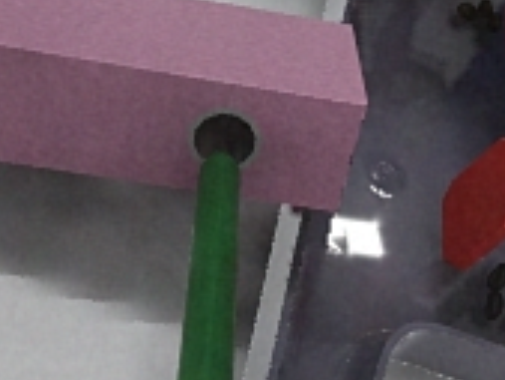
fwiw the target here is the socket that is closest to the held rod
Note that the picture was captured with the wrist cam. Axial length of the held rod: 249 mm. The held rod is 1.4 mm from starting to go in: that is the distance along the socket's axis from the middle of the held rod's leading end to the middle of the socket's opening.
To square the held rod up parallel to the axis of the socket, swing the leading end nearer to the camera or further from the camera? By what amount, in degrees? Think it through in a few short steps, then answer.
If it were straight, the held rod would be seen about 31° from end-on
It's seen about 30° from end-on
Its back end leans 31 - 30 = 1° nearer to the camera, so its leading end points further from the camera
Final answer: nearer, 1 deg
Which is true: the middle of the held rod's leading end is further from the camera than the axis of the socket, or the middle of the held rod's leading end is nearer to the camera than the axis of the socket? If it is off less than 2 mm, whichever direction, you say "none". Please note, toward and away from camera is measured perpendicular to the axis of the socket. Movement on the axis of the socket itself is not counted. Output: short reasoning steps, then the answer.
Leading end at (221, 155), socket at (224, 140)
Gap along the axis ≈ 1.4 mm
Pushed straight in, it lands at (221, 152)
Its miss has a component of 11.9 px further from the camera
Scale that way ≈ 3.89 px/mm
Offset = 11.9 / 3.89 = 3.1 mm
Final answer: further
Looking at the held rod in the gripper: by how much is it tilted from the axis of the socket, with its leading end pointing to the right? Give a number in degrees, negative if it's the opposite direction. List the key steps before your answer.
Leading end at (221, 155)
50 mm back along its center line: (211, 295)
If it were straight, that would be at (214, 299)
The difference has a component of 3.4 px to the left
At about 5.57 px/mm, that's 3.4 / 5.57 = 0.6 mm
Its back end leans asin(0.6 / 50) = 1° that way, so its leading end points to the right
Final answer: +1
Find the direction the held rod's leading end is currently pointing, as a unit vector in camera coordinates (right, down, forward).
[-0.02, -0.55, 0.84]
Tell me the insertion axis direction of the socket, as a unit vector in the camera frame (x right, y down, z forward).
[-0.03, -0.56, 0.83]
